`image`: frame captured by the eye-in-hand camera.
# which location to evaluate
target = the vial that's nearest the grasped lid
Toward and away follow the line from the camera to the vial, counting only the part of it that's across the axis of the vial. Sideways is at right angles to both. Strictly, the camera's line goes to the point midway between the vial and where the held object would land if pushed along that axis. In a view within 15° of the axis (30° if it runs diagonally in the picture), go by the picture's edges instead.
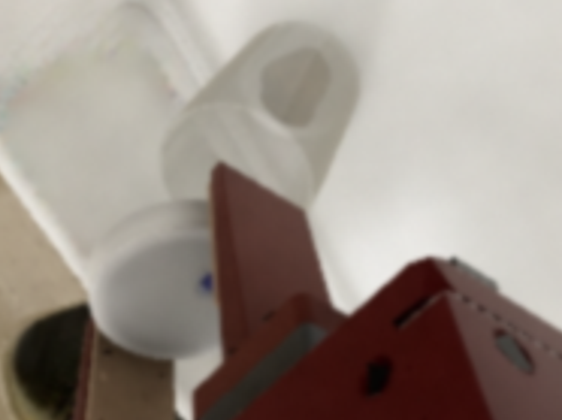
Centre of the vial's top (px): (233, 179)
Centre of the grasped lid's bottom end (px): (181, 272)
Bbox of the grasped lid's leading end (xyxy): [87, 197, 273, 334]
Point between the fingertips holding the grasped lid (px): (189, 272)
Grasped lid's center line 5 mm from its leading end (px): (183, 287)
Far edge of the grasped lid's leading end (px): (147, 332)
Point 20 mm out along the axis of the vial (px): (202, 225)
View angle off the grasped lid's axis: 44°
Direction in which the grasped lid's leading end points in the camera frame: [-0.08, -0.73, 0.68]
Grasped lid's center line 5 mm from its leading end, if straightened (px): (172, 284)
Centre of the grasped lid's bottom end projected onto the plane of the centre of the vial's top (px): (215, 219)
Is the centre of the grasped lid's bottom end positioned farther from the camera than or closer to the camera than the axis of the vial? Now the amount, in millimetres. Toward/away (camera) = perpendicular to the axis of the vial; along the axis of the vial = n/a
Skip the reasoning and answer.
Farther, 13.3 mm
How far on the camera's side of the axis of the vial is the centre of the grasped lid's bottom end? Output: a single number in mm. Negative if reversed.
-13.3
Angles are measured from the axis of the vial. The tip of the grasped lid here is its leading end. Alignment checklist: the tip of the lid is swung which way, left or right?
left
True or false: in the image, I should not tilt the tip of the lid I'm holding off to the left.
True
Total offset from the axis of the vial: 13.4 mm
